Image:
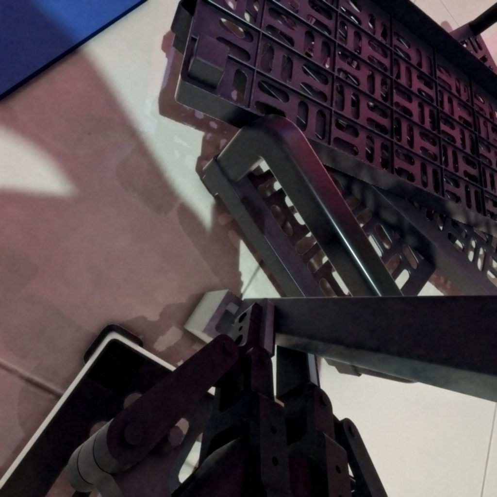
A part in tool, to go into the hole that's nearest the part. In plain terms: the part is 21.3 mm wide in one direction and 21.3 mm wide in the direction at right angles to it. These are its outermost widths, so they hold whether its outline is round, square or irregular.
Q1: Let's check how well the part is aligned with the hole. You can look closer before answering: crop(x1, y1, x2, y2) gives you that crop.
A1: crop(190, 270, 330, 410)
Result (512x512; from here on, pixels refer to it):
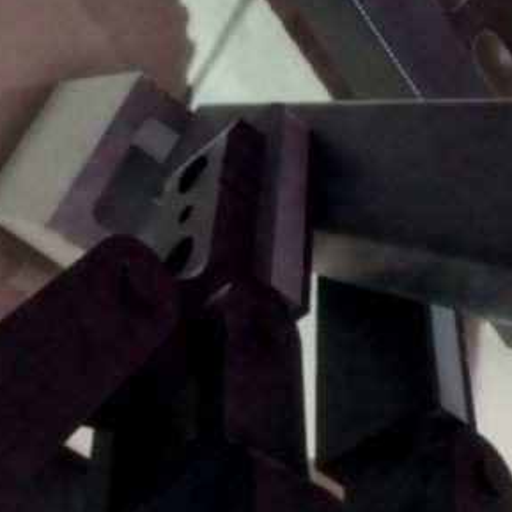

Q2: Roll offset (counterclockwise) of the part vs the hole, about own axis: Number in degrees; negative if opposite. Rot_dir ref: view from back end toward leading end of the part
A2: 0

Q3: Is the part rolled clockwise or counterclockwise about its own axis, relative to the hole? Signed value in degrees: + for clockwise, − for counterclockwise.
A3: 0

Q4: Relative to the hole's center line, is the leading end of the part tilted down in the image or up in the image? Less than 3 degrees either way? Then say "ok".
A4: ok

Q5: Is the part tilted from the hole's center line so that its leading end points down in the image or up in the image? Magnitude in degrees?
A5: up, 1 degree

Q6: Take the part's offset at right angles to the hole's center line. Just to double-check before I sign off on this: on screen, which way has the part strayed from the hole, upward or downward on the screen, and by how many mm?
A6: Upward, 4.7 mm

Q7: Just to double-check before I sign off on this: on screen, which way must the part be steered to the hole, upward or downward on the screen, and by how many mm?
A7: Downward, 4.7 mm

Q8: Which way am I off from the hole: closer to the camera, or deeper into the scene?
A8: Deeper into the scene.

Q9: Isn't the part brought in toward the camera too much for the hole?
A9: No
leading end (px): (214, 176)
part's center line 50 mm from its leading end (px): (357, 194)
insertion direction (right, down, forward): [-0.44, 0.17, 0.88]
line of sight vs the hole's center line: 24 degrees
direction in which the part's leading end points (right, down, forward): [-0.43, 0.15, 0.89]
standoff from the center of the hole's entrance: 2.3 mm
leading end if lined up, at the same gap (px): (169, 196)
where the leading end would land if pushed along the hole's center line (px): (209, 175)
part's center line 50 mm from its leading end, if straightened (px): (359, 188)
